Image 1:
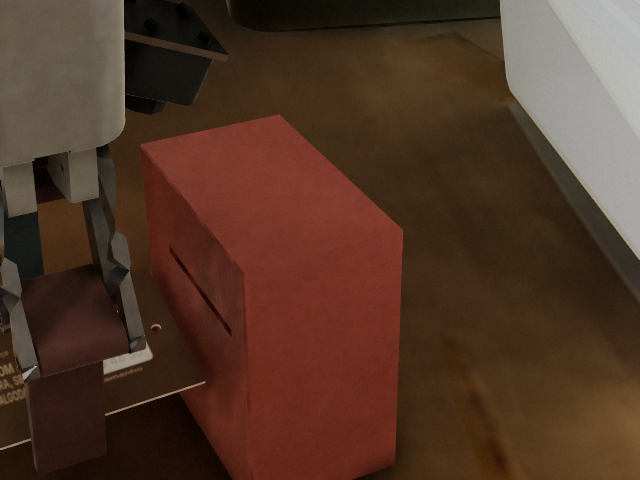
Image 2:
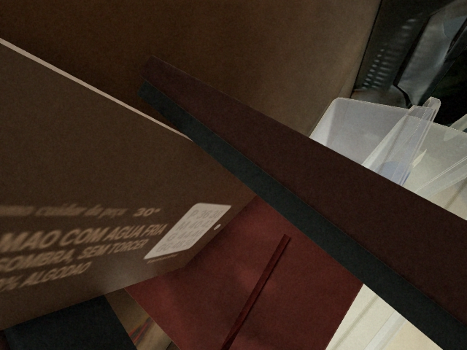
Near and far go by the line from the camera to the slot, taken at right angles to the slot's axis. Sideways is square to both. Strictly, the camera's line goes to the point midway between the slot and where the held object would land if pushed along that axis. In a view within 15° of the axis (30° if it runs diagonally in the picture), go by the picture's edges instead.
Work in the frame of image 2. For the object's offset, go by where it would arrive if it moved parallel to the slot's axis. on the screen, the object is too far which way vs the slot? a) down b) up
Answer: b
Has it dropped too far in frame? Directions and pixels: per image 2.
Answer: No
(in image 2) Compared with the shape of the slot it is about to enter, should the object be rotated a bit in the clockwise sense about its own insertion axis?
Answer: No
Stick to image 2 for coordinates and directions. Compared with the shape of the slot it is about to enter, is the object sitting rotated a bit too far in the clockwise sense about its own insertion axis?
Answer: Yes
